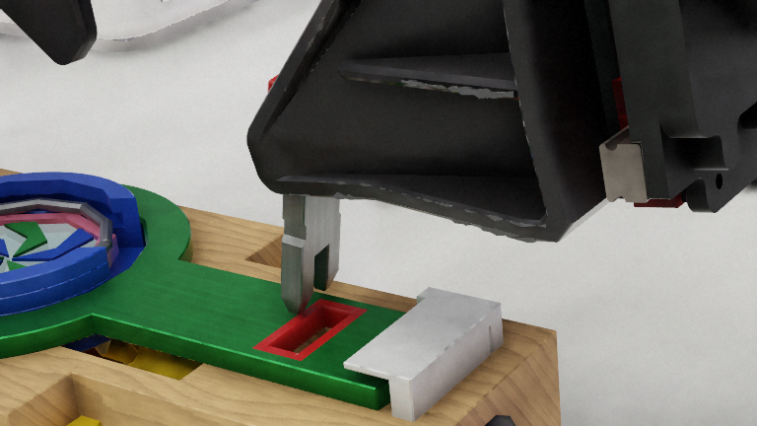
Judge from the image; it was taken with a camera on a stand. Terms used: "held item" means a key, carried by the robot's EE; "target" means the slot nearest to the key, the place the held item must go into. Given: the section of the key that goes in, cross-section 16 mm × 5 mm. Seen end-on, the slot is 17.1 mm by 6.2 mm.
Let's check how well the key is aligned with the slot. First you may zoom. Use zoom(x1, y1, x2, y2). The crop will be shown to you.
zoom(170, 150, 400, 380)
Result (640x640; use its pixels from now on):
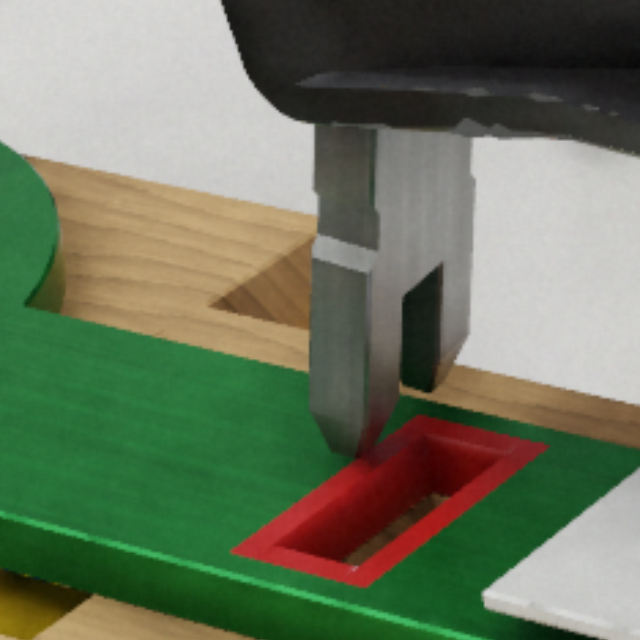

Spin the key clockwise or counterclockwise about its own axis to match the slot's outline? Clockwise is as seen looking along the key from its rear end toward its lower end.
clockwise

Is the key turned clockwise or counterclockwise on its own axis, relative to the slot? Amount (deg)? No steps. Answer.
counterclockwise, 7°

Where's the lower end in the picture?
[388, 416]

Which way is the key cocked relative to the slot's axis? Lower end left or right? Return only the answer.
left

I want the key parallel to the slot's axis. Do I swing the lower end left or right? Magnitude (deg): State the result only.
right, 7°

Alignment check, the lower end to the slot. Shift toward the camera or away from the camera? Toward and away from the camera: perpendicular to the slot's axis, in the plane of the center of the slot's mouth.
toward

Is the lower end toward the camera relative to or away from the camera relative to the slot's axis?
away

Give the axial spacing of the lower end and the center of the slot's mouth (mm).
1 mm

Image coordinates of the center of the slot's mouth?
[392, 498]

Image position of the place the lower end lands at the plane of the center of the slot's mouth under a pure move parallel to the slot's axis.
[389, 424]

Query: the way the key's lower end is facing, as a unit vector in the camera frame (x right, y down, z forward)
[-0.05, 0.88, 0.48]

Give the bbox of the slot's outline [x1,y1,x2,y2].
[282, 437, 499, 562]

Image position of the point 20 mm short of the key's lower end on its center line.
[396, 178]

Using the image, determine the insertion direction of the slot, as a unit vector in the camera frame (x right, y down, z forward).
[0.09, 0.91, 0.41]

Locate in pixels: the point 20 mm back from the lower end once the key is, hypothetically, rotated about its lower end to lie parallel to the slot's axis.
[359, 169]
